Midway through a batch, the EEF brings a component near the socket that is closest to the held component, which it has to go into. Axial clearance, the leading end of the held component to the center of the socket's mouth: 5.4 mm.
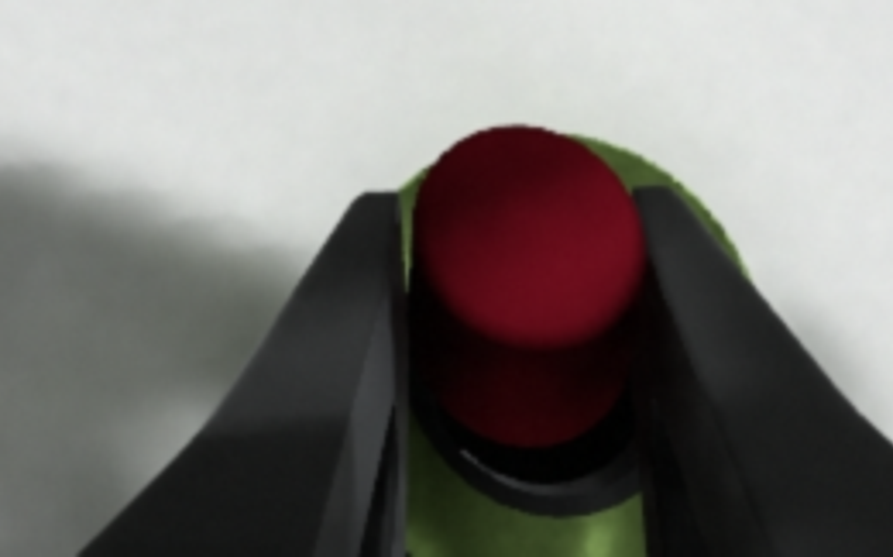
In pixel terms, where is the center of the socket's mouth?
(547,356)
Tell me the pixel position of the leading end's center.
(519,328)
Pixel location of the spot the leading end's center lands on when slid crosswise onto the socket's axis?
(553,354)
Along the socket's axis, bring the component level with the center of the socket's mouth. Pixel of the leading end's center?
(515,331)
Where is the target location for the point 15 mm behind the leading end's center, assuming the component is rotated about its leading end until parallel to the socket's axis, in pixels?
(532,320)
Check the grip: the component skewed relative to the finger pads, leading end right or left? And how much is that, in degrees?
5° left
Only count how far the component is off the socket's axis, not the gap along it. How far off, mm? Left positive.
3 mm
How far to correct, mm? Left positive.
-3 mm
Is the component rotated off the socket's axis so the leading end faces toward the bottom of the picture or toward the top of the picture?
Down
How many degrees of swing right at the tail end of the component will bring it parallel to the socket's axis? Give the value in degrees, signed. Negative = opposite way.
-2
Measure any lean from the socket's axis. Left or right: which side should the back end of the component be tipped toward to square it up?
Left
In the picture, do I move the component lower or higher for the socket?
Move it lower in the picture.
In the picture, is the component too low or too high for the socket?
It's too high in the picture.
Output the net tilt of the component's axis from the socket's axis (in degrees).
13
